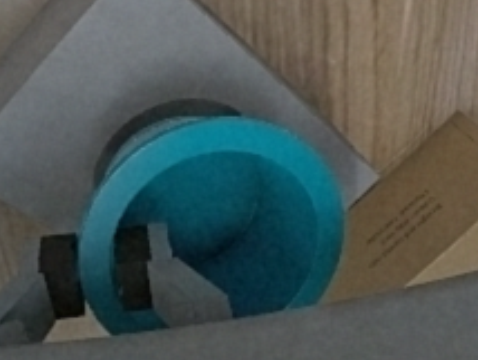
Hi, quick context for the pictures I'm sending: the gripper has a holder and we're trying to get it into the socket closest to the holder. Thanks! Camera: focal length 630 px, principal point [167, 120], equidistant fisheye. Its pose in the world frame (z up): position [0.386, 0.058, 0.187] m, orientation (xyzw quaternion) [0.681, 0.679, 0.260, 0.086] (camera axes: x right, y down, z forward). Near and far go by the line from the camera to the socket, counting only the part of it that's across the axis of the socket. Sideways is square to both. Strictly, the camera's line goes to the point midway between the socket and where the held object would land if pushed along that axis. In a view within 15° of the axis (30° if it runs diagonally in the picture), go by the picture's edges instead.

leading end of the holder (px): [183, 195]
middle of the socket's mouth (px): [181, 179]
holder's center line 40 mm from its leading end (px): [216, 250]
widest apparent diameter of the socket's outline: 178 px
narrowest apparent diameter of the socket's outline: 143 px
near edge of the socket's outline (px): [149, 108]
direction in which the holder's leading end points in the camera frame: [-0.20, -0.26, 0.94]
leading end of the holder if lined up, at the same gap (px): [196, 210]
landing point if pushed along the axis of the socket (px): [169, 164]
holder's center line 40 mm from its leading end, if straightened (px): [220, 276]
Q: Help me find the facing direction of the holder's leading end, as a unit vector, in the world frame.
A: [0.22, 0.04, -0.97]
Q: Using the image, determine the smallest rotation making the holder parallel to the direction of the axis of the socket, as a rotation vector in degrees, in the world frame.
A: [-3, 13, 0]
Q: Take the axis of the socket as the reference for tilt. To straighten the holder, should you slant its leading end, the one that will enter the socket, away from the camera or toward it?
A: toward
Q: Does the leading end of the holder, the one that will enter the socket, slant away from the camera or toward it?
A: away
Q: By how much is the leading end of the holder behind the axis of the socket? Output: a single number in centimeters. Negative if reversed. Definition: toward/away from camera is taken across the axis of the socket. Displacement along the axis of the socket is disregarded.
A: -0.82
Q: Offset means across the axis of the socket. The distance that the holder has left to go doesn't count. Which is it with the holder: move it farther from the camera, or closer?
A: Move it farther from the camera, 8.2 mm.
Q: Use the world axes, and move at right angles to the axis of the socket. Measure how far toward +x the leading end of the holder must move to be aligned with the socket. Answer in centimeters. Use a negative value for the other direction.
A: +0.68
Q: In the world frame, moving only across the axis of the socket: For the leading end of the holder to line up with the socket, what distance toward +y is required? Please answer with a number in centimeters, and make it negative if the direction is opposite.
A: +0.50
